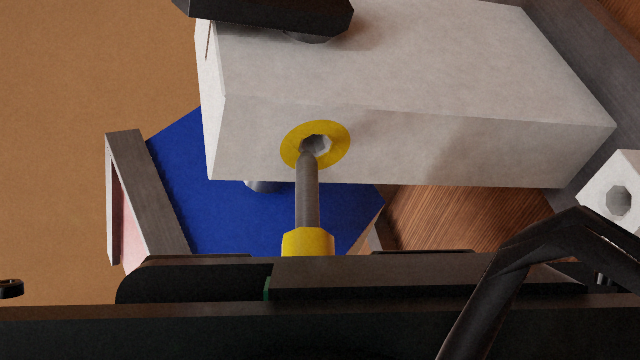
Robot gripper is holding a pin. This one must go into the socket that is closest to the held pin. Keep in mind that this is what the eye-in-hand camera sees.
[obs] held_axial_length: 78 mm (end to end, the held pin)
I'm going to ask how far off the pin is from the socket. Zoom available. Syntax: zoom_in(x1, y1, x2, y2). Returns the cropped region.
zoom_in(270, 90, 390, 210)
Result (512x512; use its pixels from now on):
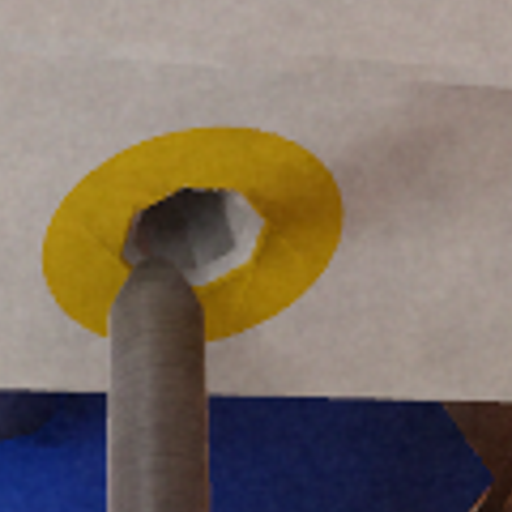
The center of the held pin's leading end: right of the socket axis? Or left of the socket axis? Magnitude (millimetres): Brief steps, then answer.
Leading end at (156, 269), socket at (193, 241)
Gap along the axis ≈ 1.1 mm
Pushed straight in, it lands at (153, 260)
Its miss has a component of 43.8 px left
Scale that way ≈ 11.82 px/mm
Offset = 43.8 / 11.82 = 3.7 mm
Final answer: left, 3.7 mm
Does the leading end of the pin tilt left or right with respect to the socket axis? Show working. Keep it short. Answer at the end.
Leading end at (156, 269)
20 mm back along its center line: (158, 463)
If it were straight, that would be at (204, 448)
The difference has a component of 48.0 px left
At about 12.65 px/mm, that's 48.0 / 12.65 = 3.8 mm
Its tail end leans asin(3.8 / 20) = 11° that way, so its leading end points right
Final answer: right
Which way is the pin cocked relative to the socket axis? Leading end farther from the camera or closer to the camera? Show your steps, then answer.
If it were straight, the pin would be seen about 47° from end-on
It's seen about 50° from end-on
Its tail end leans 50 - 47 = 3° farther from the camera, so its leading end points closer to the camera
Final answer: closer
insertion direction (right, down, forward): [-0.20, -0.74, 0.64]
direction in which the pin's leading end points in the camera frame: [-0.02, -0.80, 0.60]
